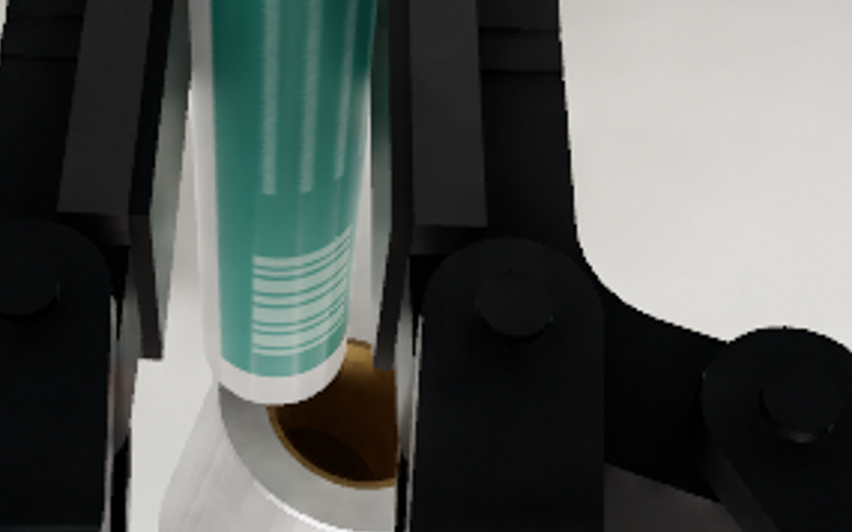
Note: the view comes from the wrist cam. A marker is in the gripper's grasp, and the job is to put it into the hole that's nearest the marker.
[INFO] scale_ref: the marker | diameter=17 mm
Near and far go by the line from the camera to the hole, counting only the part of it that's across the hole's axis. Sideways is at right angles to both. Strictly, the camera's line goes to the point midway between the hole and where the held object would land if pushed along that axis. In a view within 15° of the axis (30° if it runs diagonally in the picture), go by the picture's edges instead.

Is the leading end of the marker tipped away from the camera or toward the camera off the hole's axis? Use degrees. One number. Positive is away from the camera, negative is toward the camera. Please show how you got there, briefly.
Leading end at (274, 341)
50 mm back along its center line: (281, 96)
If it were straight, that would be at (408, 49)
The difference has a component of 82.0 px toward the camera
At about 7.22 px/mm, that's 82.0 / 7.22 = 11.4 mm
Its back end leans asin(11.4 / 50) = 13° that way, so its leading end points away from the camera
So: 13
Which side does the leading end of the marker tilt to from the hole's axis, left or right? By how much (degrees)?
right, 10°
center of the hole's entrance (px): (352, 410)
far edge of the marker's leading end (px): (301, 283)
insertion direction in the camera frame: [-0.22, 0.61, 0.76]
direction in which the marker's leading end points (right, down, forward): [0.03, 0.51, 0.86]
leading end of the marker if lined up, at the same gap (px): (370, 378)
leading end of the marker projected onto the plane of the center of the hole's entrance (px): (259, 374)
